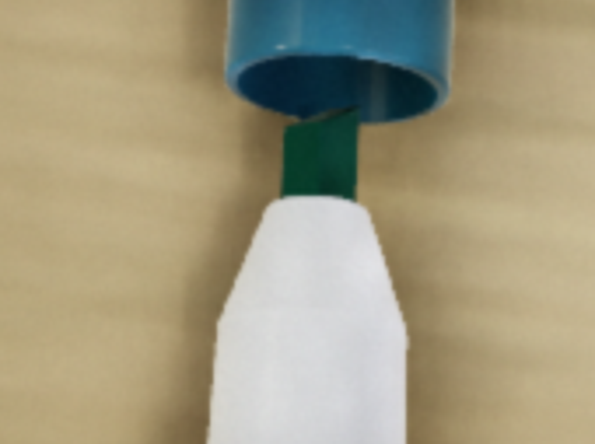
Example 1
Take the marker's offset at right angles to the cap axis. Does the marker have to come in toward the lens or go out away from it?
in
